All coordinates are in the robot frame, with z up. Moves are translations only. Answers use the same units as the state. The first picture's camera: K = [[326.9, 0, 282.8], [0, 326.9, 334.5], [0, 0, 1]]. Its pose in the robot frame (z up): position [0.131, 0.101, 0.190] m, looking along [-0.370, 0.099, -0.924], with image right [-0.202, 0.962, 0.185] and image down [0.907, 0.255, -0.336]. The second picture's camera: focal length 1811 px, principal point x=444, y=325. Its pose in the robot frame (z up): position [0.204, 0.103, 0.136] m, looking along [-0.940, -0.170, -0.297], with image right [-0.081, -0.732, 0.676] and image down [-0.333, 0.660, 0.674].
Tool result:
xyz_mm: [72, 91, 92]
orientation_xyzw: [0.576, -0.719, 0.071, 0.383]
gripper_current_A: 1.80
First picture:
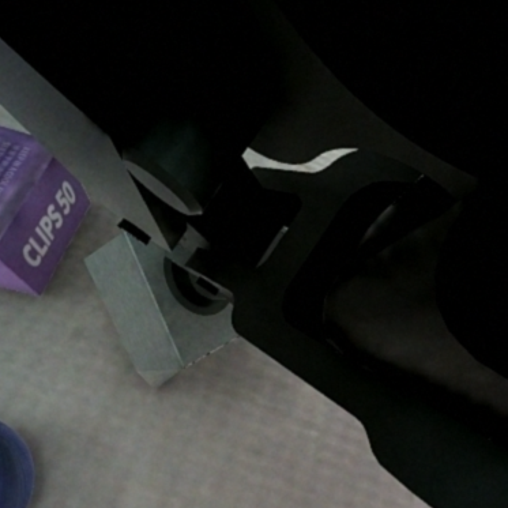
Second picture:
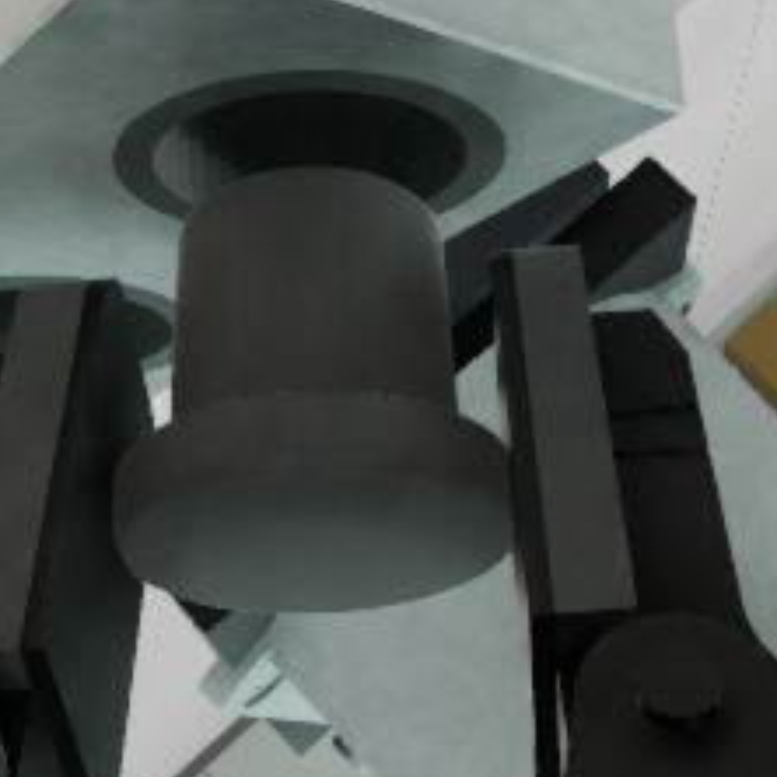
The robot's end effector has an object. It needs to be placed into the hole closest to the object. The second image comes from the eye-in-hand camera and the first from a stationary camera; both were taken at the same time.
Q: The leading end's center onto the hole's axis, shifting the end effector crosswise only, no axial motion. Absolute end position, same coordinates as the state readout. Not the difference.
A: [72, 91, 92]
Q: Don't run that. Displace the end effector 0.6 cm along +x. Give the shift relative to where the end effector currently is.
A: [6, 0, 0]
